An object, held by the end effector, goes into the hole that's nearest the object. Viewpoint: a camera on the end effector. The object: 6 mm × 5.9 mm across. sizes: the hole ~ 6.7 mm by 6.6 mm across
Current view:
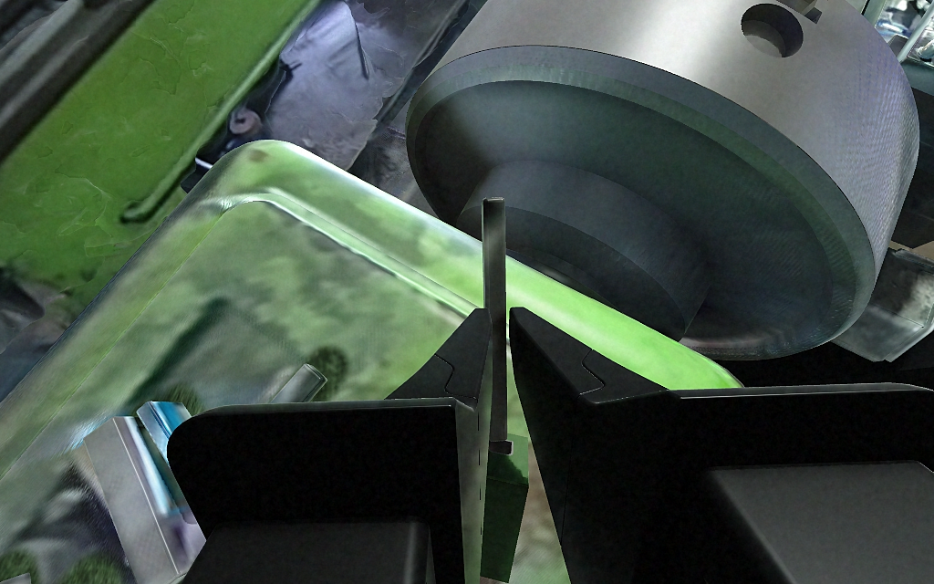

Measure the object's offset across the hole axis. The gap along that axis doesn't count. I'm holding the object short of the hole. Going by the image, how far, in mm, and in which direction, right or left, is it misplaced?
1.5 mm, left

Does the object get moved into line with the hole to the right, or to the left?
right

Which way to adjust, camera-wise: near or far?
Near.

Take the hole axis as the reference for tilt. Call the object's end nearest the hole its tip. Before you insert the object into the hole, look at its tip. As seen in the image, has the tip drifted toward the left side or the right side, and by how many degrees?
The right side, 10 degrees

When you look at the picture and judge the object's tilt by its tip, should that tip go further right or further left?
The tip should go further left.

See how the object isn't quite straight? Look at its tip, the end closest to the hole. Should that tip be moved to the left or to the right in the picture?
Left

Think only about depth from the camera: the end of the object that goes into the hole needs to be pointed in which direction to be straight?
Toward the camera

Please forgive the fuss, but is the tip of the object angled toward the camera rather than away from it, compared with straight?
No

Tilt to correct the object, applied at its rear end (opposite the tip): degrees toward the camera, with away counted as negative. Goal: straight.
-2°

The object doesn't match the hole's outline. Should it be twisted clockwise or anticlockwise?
clockwise
